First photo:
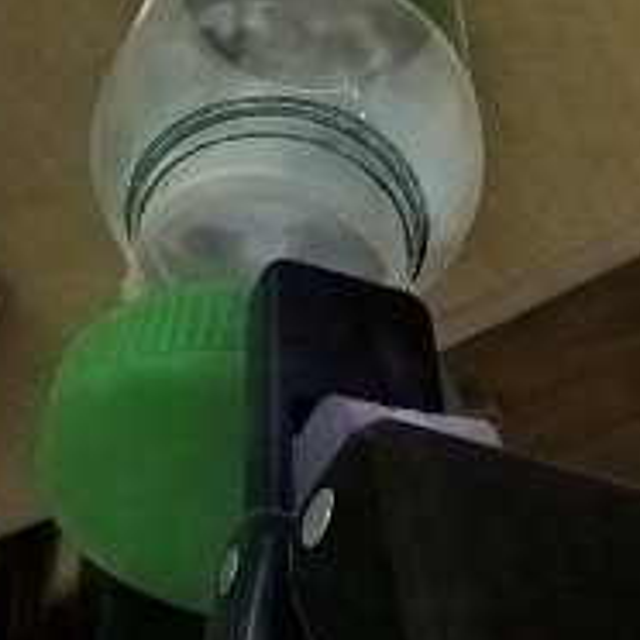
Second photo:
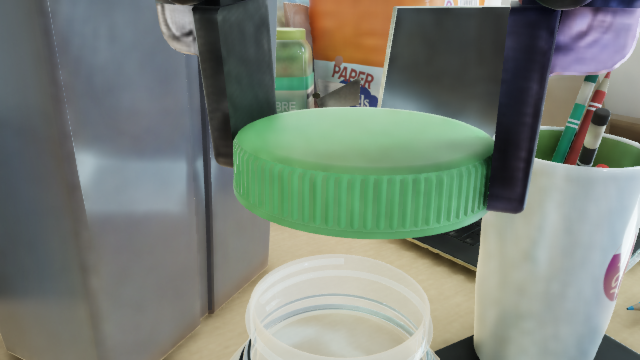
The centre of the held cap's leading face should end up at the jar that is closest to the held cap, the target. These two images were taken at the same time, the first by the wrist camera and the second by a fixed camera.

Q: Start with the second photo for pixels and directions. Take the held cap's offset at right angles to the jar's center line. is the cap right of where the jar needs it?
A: yes

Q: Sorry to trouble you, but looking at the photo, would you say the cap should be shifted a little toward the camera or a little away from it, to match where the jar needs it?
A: away

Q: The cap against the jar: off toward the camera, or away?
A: toward the camera
